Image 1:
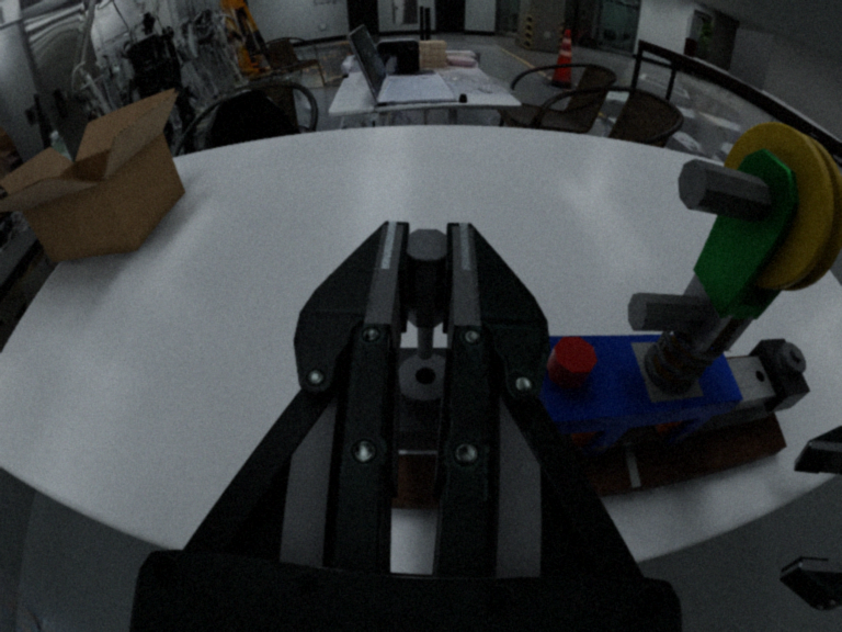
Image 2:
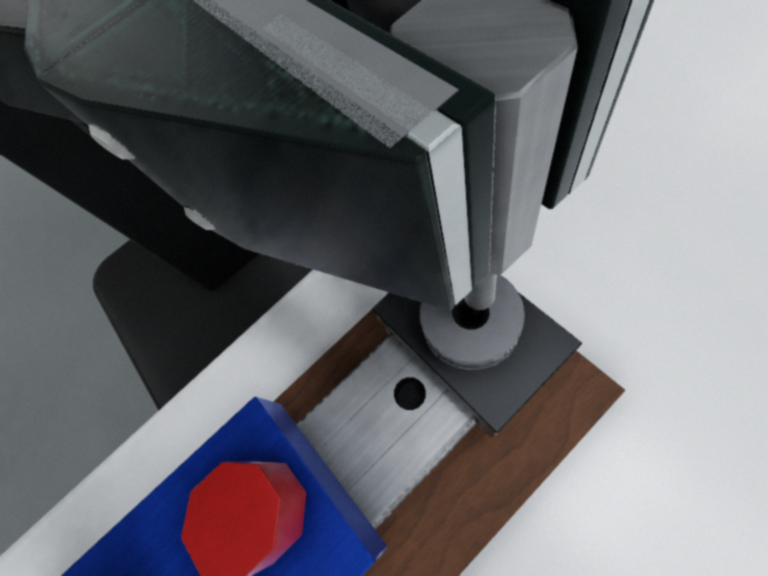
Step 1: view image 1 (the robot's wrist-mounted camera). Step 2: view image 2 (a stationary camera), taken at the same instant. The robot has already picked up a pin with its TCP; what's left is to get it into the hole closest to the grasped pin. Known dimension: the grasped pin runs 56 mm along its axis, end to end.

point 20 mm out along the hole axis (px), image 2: (472, 276)
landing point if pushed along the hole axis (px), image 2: (477, 317)
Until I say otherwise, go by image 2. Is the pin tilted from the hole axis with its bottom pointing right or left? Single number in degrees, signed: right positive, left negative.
2
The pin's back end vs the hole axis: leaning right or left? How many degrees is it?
left, 2 degrees
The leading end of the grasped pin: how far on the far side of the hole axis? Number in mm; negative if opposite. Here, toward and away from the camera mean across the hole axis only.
-1
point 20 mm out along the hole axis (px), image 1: (425, 347)
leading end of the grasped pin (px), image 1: (424, 354)
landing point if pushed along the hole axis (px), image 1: (425, 371)
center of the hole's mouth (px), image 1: (425, 375)
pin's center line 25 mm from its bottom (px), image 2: (478, 235)
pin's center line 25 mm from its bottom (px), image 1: (425, 314)
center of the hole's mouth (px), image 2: (470, 312)
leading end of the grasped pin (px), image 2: (479, 297)
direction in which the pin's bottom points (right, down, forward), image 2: [0.22, 0.39, 0.90]
